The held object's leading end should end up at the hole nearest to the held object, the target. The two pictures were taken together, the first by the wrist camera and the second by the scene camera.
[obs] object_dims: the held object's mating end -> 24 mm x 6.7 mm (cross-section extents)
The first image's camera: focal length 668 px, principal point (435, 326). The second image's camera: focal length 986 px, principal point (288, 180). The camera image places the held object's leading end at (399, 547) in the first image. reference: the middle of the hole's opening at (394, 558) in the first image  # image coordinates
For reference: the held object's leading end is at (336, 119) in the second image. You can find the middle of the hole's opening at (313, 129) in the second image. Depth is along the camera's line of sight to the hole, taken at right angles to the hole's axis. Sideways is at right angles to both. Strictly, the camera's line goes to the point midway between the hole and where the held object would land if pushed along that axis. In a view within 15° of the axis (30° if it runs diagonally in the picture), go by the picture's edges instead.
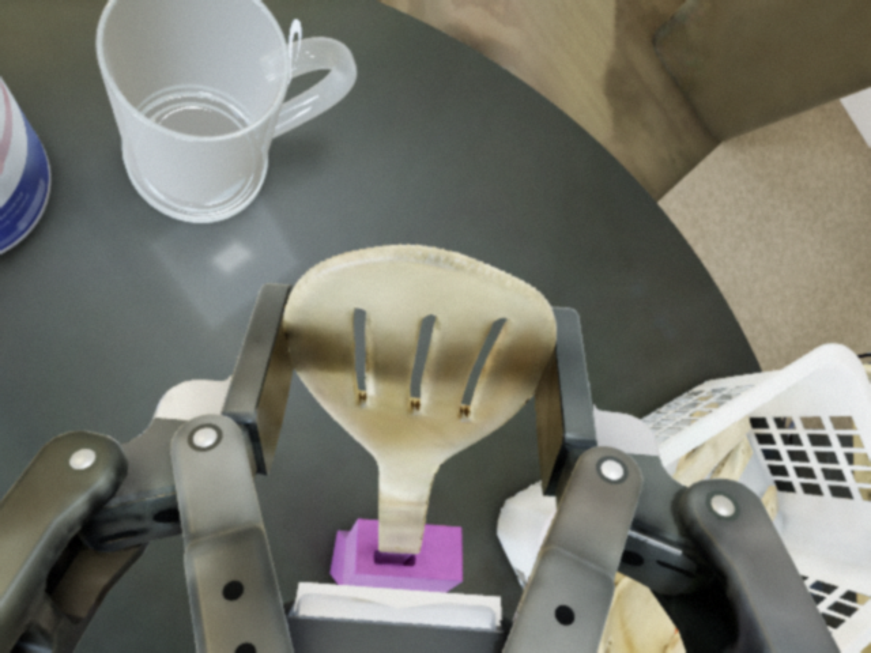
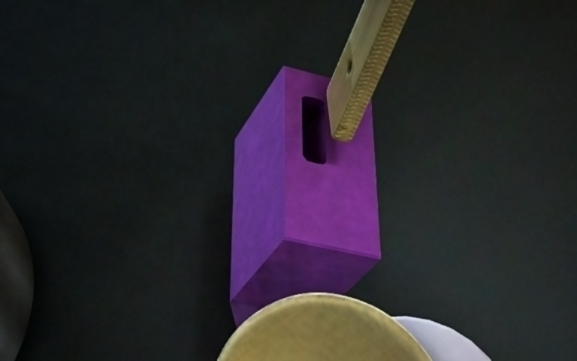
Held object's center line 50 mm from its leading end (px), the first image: (402, 531)
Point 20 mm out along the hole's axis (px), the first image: (402, 549)
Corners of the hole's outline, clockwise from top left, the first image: (373, 549), (415, 552), (415, 566), (373, 564)
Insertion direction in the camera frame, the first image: [-0.27, 0.52, 0.81]
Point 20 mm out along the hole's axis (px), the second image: (341, 93)
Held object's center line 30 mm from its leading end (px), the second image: (371, 45)
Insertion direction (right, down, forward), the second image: [-0.39, 0.50, 0.77]
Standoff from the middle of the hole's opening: 8.5 mm
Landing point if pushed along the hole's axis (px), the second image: (325, 133)
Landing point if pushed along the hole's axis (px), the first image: (396, 551)

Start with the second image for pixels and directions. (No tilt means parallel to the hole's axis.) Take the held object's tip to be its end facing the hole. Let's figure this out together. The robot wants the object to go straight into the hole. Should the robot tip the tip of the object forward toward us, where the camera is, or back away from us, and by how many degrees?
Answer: Back away from us, 7.1 degrees.

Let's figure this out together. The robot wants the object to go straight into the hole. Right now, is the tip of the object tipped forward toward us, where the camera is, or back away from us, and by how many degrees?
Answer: Forward toward us, 7.1 degrees.

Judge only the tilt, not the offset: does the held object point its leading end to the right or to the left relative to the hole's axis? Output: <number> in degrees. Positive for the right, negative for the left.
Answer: 10.1

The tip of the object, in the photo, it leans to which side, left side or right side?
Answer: right
